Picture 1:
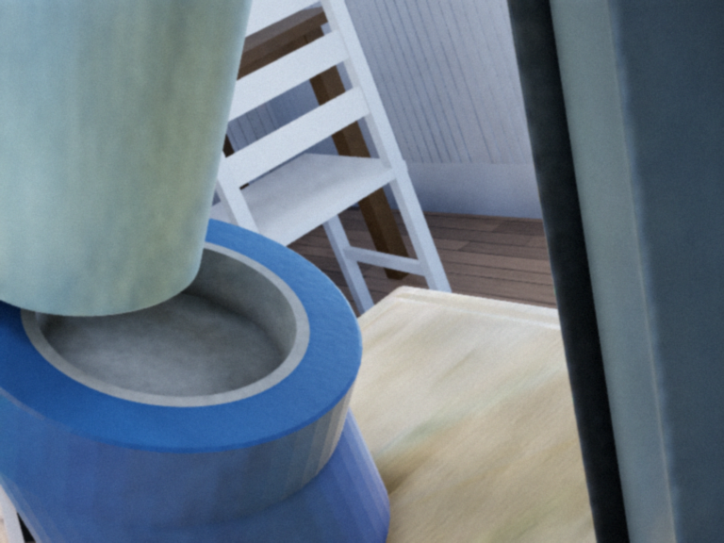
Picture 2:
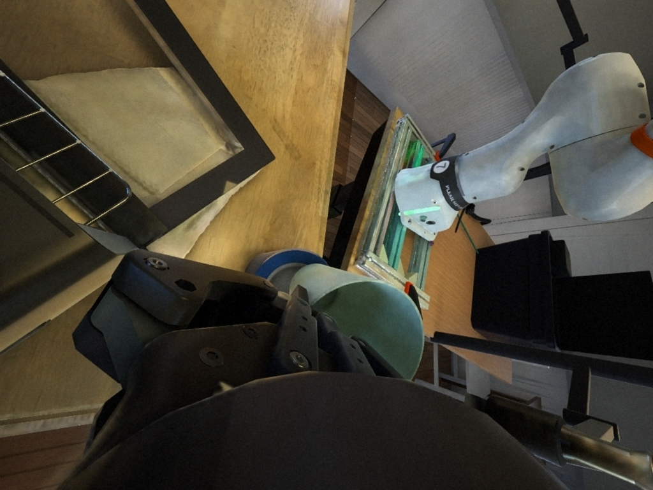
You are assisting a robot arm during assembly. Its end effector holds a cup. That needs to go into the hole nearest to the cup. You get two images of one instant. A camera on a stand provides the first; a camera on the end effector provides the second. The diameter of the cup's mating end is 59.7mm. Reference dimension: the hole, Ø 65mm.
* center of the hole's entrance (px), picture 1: (170, 311)
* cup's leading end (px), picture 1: (87, 263)
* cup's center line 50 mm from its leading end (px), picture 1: (86, 68)
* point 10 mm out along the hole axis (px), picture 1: (174, 278)
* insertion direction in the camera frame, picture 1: [-0.22, 0.82, 0.53]
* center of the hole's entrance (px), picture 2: (295, 293)
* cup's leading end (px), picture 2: (314, 287)
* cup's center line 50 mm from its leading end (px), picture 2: (326, 304)
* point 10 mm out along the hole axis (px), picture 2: (295, 296)
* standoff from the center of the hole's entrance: 6.5 mm
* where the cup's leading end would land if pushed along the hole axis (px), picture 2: (314, 286)
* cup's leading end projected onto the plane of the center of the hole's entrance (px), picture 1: (85, 284)

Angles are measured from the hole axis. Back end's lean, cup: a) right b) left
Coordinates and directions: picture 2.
a

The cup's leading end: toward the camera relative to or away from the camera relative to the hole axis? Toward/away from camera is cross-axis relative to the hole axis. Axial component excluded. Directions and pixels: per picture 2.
toward

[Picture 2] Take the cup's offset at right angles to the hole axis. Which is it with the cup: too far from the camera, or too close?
Too close to the camera, 5.7 mm.

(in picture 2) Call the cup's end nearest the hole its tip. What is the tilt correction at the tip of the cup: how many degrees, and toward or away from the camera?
3° away from the camera

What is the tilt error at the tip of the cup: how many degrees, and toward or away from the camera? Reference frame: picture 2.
3° toward the camera
